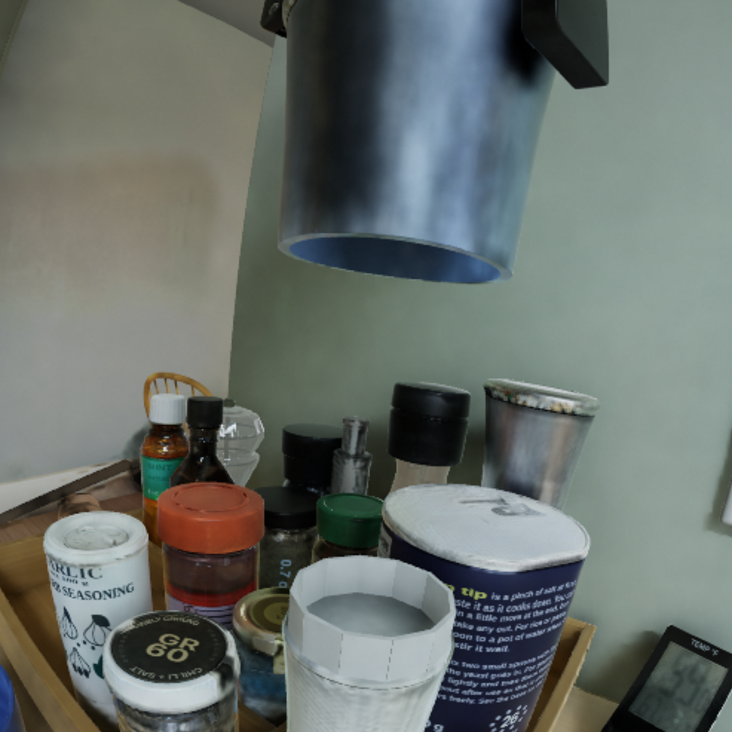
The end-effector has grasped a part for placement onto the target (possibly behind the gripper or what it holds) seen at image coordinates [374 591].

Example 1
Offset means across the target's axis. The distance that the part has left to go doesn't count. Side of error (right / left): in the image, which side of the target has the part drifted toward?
Left
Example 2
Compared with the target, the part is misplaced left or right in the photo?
Left
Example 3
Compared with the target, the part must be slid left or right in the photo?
Right
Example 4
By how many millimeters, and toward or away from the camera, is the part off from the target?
11.0 mm toward the camera.
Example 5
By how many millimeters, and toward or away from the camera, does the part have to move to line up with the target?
11.0 mm away from the camera.
